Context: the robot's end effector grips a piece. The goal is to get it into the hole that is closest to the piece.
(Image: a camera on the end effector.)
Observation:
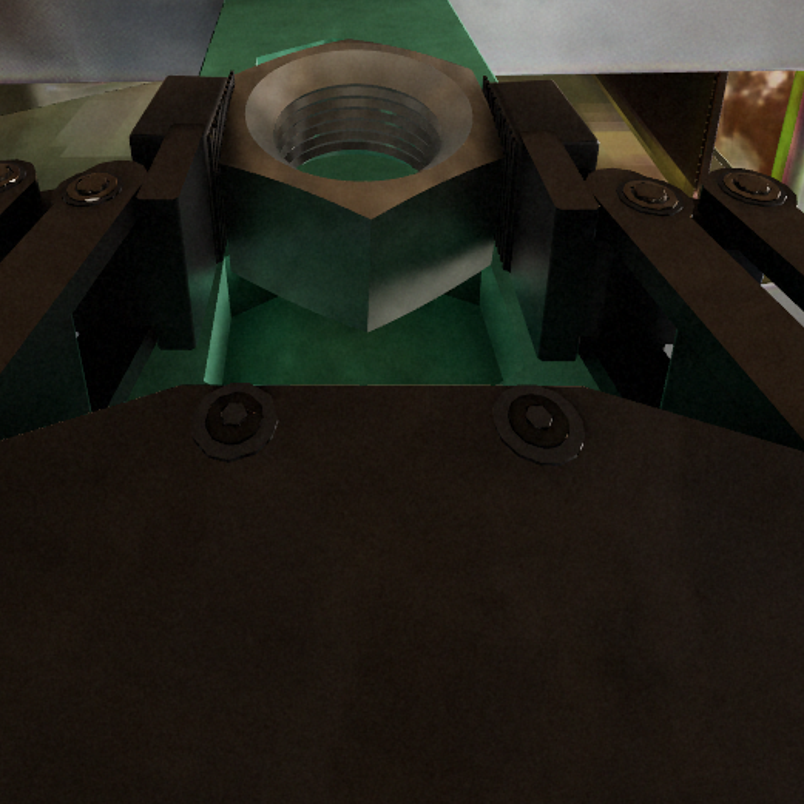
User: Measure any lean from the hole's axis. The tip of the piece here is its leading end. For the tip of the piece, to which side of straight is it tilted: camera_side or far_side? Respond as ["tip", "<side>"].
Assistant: ["tip", "far_side"]
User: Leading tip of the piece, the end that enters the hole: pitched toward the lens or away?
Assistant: Away
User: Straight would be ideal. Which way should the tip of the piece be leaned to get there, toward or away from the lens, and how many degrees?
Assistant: Toward the lens, 7°
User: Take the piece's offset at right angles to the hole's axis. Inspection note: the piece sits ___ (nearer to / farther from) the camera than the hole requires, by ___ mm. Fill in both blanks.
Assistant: Farther from, 9 mm
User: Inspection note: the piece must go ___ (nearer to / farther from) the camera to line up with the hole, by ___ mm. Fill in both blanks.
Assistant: Nearer to, 9 mm
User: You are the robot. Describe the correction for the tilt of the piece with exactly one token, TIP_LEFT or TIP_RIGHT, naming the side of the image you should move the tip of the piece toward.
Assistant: TIP_RIGHT
